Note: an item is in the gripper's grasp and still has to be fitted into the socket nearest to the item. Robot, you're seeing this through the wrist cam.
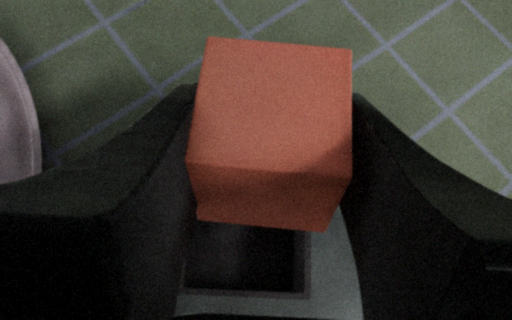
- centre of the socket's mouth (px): [244, 227]
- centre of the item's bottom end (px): [266, 170]
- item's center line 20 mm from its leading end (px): [270, 134]
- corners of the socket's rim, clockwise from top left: [188, 166], [305, 173], [304, 293], [177, 287]
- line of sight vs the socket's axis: 11°
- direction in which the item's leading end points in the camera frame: [-0.03, 0.47, 0.88]
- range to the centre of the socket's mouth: 13.5 cm
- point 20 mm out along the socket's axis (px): [249, 213]
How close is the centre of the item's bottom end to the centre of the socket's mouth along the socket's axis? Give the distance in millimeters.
Unclear from nearly end-on: about 5 to 19 mm. A look from the side would settle it.
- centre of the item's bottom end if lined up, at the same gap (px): [246, 222]
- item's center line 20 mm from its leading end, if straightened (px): [274, 146]
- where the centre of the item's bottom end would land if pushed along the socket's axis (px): [264, 178]
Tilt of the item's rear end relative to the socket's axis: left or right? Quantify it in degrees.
3° left
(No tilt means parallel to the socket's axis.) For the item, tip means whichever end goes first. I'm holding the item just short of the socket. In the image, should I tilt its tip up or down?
Up
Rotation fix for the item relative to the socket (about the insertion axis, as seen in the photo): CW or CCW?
CCW
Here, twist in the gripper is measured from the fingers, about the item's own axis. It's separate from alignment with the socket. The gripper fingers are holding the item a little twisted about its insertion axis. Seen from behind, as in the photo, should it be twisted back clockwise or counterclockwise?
Counterclockwise
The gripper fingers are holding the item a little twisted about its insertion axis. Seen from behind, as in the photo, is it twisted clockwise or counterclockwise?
Clockwise
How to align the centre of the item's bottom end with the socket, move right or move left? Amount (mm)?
6 mm left
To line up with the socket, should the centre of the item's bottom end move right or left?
left
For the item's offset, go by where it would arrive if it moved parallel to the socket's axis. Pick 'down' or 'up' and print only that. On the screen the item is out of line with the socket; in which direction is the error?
up
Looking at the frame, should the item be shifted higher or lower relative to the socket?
Lower
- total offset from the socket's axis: 17 mm
